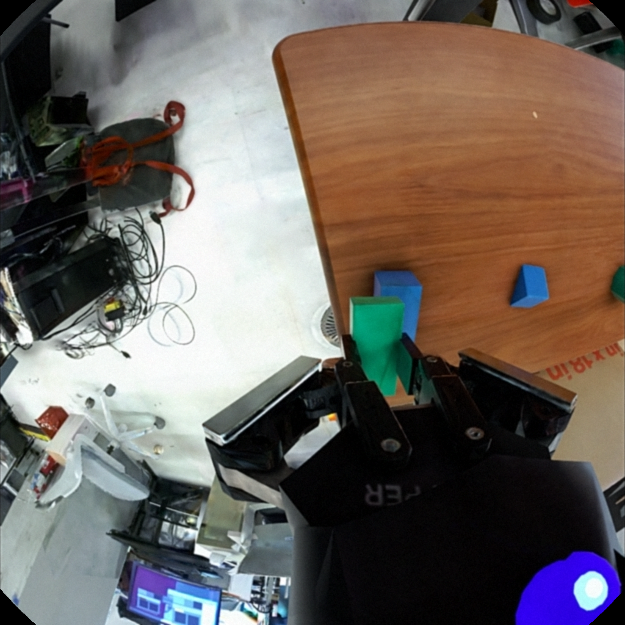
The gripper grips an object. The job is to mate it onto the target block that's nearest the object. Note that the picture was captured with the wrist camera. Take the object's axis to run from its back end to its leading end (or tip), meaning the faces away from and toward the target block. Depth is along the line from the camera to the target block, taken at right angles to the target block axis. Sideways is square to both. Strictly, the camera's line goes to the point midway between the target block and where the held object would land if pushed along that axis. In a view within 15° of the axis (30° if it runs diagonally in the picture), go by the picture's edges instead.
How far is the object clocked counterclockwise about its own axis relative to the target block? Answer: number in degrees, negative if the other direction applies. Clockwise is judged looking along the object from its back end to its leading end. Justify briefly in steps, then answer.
Across its leading end, its midline runs from (349, 344) to (394, 342)
Matched to the target block, that would run from (349, 344) to (394, 342)
So it's rolled about 0°
Final answer: 0
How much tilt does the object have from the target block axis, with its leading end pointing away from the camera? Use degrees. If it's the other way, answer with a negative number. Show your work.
Leading end at (371, 343)
10 mm back along its center line: (374, 350)
If it were straight, that would be at (374, 353)
The difference has a component of 1.8 px closer to the camera
At about 1.35 px/mm, that's 1.8 / 1.35 = 1.3 mm
Its back end leans asin(1.3 / 10) = 7° that way, so its leading end points farther from the camera
Final answer: 7
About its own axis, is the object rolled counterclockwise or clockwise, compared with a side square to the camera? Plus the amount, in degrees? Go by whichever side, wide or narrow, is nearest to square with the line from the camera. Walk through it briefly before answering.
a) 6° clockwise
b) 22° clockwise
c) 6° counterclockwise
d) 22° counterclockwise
Across its leading end, its midline runs from (349, 344) to (394, 342)
Square to the camera, that would run from (350, 351) to (393, 334)
So it's rolled about 22° clockwise
Final answer: b
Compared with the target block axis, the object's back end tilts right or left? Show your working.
Leading end at (371, 343)
10 mm back along its center line: (374, 350)
If it were straight, that would be at (374, 353)
The difference has a component of 1.5 px right
At about 1.71 px/mm, that's 1.5 / 1.71 = 0.9 mm
Its back end leans asin(0.9 / 10) = 5° that way, so its leading end points left
Final answer: right
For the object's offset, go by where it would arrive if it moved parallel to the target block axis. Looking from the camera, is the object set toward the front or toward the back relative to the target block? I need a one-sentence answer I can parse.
It is set toward the front.
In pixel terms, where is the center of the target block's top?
(398, 324)
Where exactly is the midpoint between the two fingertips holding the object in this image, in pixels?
(373, 348)
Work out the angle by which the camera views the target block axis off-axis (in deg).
34
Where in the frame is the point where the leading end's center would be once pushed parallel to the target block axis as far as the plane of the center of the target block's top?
(366, 318)
